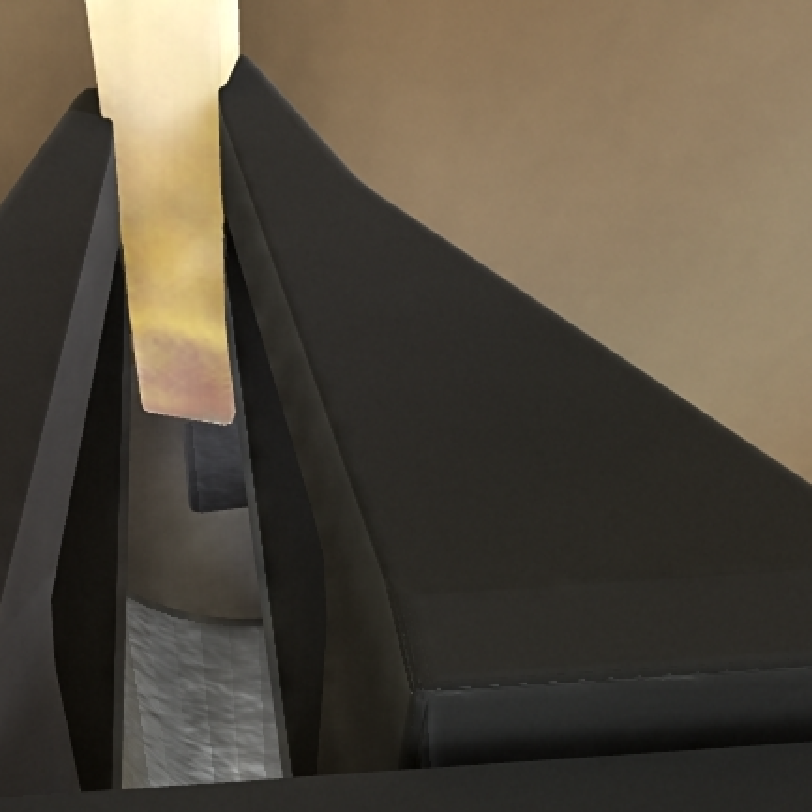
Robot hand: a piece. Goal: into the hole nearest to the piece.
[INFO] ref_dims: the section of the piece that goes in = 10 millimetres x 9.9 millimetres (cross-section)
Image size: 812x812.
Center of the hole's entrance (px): (248, 458)
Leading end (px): (196, 392)
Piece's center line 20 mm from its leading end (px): (184, 223)
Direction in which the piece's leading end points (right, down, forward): [0.04, 0.84, 0.55]
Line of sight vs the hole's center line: 44°
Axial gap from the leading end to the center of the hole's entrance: 12.8 mm
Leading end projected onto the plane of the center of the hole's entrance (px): (204, 483)

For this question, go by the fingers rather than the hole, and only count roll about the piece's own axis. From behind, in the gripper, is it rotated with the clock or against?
with

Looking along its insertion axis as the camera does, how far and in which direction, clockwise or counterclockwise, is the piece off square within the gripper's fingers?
It's 11° clockwise off square in the fingers.

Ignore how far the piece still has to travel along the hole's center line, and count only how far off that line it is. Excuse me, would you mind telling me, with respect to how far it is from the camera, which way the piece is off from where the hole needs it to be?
Too near the camera

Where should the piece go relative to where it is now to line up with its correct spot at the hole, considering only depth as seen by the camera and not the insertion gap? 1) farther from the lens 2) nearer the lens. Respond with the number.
1

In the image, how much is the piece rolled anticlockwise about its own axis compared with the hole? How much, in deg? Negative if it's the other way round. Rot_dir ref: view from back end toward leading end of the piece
-13

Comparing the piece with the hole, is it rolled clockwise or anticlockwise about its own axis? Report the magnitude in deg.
13° clockwise

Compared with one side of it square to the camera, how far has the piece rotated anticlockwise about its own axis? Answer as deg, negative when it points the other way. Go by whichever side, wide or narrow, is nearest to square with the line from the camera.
-12

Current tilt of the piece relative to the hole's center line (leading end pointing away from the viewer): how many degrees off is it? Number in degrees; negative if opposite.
-1

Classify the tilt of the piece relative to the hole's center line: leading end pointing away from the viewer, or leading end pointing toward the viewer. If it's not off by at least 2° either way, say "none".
none
